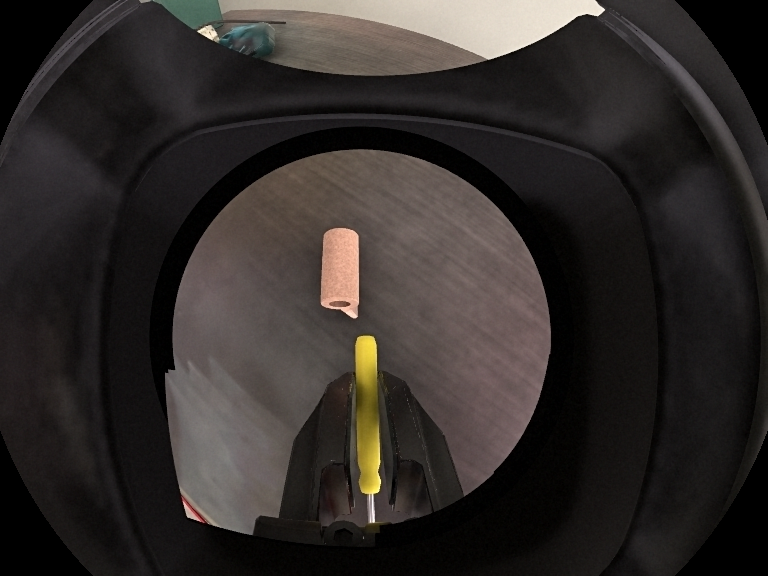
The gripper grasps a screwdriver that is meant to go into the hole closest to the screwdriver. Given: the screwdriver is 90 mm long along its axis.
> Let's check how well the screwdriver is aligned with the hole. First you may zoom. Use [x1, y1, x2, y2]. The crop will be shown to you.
[270, 260, 410, 400]
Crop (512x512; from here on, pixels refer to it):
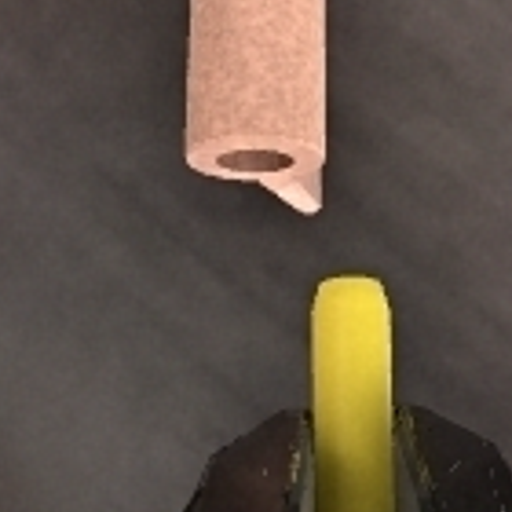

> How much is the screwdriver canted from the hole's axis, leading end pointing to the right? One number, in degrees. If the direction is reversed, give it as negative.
1
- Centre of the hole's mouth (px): (255, 161)
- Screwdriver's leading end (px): (350, 284)
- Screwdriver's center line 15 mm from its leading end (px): (353, 418)
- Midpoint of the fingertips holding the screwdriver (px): (352, 424)
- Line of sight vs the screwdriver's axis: 76 deg
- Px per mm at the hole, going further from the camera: 2.5
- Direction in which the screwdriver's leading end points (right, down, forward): [-0.03, -0.91, 0.41]
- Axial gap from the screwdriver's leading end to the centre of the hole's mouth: 15.5 mm
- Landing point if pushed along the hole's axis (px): (347, 150)
